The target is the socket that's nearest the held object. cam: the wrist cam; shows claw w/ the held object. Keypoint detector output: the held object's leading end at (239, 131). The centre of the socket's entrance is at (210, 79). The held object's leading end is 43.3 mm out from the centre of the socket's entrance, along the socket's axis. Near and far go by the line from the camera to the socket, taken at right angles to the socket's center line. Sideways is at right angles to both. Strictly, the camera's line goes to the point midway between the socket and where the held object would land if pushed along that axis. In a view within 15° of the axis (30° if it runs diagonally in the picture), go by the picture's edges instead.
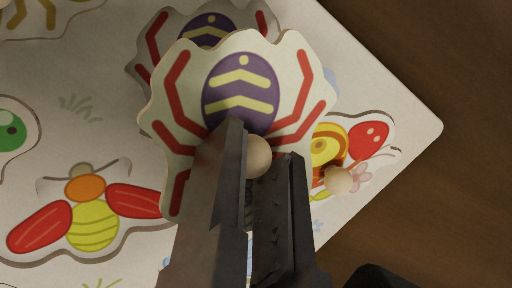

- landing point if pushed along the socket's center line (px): (199, 60)
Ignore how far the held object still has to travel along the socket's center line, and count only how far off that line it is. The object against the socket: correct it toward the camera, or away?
away
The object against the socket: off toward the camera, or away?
toward the camera
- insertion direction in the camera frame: [-0.35, -0.59, 0.73]
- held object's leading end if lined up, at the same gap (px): (251, 151)
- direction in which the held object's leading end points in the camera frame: [-0.33, -0.29, 0.90]
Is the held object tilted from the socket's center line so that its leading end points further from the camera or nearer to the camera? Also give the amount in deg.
further, 18.4°
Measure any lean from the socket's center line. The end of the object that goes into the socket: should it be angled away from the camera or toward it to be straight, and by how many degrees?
Toward the camera, 18.4°
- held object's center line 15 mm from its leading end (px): (256, 146)
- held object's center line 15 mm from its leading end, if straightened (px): (257, 162)
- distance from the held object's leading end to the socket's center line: 9.2 mm
